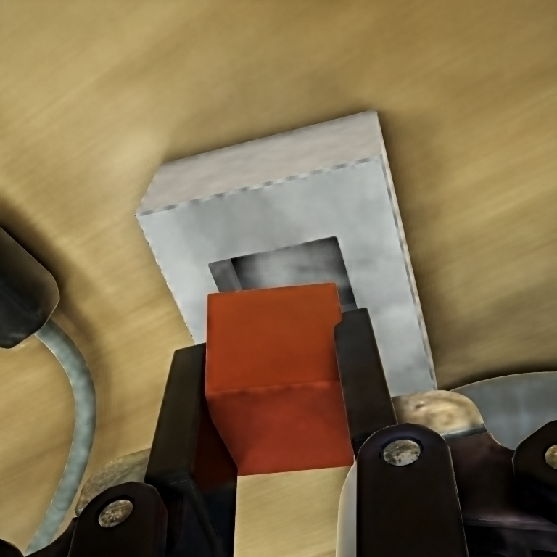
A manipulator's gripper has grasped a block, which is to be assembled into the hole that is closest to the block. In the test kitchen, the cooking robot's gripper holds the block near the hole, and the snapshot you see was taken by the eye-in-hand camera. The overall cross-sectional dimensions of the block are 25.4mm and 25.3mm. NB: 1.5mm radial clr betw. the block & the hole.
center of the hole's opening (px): (289, 303)
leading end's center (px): (275, 332)
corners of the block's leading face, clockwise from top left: (207, 292), (335, 280), (337, 367), (222, 377)
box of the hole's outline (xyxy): [207, 235, 366, 361]
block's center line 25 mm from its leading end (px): (284, 431)
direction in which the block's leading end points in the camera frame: [-0.06, -0.65, 0.76]
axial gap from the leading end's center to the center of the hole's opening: 10.1 mm
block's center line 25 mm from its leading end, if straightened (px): (264, 421)
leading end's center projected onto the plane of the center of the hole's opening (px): (279, 303)
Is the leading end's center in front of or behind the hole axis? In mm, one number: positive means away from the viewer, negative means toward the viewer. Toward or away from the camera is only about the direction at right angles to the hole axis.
0.4
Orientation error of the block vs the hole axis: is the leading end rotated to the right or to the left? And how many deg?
left, 9°
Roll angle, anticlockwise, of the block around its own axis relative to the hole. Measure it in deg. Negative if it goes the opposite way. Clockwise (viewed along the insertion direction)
-13
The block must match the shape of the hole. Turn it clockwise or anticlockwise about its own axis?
anticlockwise
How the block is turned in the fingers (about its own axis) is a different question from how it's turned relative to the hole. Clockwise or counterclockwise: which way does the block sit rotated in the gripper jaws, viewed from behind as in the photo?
Clockwise
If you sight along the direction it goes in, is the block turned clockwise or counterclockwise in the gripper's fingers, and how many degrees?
Clockwise, 11 degrees
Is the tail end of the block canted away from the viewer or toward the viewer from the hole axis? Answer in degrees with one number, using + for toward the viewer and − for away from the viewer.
-6
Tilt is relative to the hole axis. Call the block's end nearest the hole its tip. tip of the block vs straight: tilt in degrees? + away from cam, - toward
-6°
